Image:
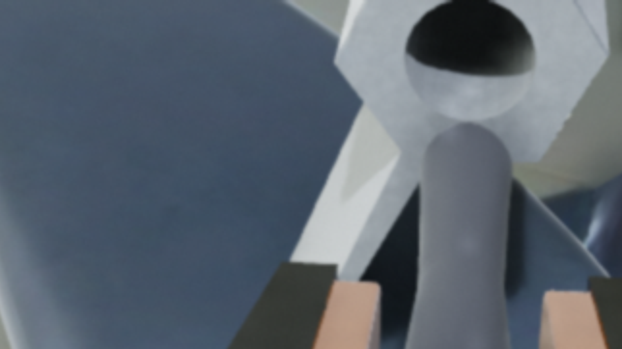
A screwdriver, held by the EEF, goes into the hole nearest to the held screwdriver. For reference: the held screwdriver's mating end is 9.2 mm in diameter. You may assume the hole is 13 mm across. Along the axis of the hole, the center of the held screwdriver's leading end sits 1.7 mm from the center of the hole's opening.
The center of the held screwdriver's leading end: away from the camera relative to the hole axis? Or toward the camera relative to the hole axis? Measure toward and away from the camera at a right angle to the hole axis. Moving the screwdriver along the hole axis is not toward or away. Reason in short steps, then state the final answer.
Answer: Leading end at [467, 148], hole at [470, 61]
Gap along the axis ≈ 1.7 mm
Pushed straight in, it lands at [468, 140]
Its miss has a component of 78.8 px away from the camera
Scale that way ≈ 8.91 px/mm
Offset = 78.8 / 8.91 = 8.8 mm
Answer: Away

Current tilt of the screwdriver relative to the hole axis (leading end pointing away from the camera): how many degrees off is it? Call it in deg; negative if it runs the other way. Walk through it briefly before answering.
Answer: If it were straight, the screwdriver would be seen about 31° from end-on
It's seen about 26° from end-on
Its tail end leans 31 - 26 = 5° toward the camera, so its leading end points away from the camera
Answer: 5

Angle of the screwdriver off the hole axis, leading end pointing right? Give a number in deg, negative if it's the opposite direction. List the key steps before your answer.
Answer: Leading end at [467, 148]
30 mm back along its center line: [459, 310]
If it were straight, that would be at [451, 331]
The difference has a component of 6.0 px right
At about 11.83 px/mm, that's 6.0 / 11.83 = 0.5 mm
Its tail end leans asin(0.5 / 30) = 1° that way, so its leading end points left
Answer: -1

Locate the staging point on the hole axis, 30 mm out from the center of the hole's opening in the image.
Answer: [454, 234]

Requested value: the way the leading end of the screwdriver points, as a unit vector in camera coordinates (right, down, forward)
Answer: [0.04, -0.62, 0.78]
